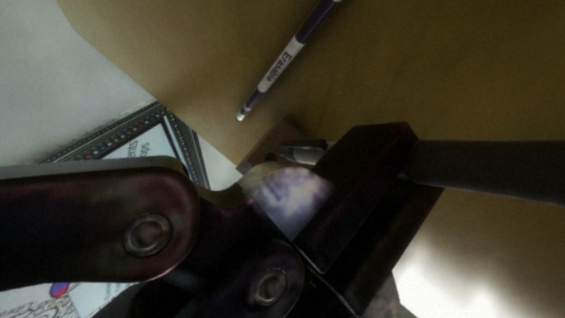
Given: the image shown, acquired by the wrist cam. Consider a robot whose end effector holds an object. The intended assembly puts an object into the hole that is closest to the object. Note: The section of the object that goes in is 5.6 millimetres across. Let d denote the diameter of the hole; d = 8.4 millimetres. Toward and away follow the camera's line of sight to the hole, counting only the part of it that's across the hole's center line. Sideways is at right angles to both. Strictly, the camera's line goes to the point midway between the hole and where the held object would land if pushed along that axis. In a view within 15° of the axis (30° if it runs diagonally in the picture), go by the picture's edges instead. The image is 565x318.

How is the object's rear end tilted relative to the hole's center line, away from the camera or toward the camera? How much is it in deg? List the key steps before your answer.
Leading end at [282, 150]
50 mm back along its center line: [334, 154]
If it were straight, that would be at [334, 120]
The difference has a component of 13.5 px toward the camera
At about 2.12 px/mm, that's 13.5 / 2.12 = 6.4 mm
Its rear end leans asin(6.4 / 50) = 7° that way, so its leading end points away from the camera
Answer: Toward, 7°

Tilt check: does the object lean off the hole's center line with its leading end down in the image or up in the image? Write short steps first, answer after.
Leading end at [282, 150]
50 mm back along its center line: [334, 154]
If it were straight, that would be at [334, 120]
The difference has a component of 29.5 px down in the image
At about 2.72 px/mm, that's 29.5 / 2.72 = 10.8 mm
Its rear end leans asin(10.8 / 50) = 12° that way, so its leading end points up in the image
Answer: Up

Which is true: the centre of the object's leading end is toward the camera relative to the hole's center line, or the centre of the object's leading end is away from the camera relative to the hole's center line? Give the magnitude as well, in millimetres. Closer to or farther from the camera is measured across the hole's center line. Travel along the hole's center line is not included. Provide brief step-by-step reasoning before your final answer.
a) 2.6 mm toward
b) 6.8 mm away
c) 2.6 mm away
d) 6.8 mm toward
Leading end at [282, 150], hole at [270, 158]
Gap along the axis ≈ 33.7 mm
Pushed straight in, it lands at [261, 162]
Its miss has a component of 9.8 px toward the camera
Scale that way ≈ 1.45 px/mm
Offset = 9.8 / 1.45 = 6.8 mm
Answer: d
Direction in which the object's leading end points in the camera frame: [-0.46, 0.12, 0.88]
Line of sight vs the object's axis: 23°
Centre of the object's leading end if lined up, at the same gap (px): [292, 146]
